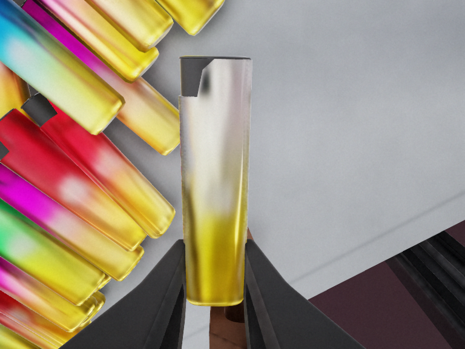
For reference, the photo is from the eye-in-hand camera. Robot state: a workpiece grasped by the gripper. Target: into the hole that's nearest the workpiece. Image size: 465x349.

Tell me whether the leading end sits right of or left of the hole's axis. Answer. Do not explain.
Left

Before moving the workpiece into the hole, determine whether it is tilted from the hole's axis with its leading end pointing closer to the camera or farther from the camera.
Closer

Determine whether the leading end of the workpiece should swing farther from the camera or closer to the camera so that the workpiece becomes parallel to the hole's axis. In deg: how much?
Farther, 4°
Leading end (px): x=215, y=298
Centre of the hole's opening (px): x=255, y=310
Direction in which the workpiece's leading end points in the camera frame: [-0.01, 0.95, 0.30]
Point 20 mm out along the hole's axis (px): x=257, y=264
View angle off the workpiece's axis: 52°
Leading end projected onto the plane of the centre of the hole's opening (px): x=215, y=310
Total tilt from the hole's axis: 4°
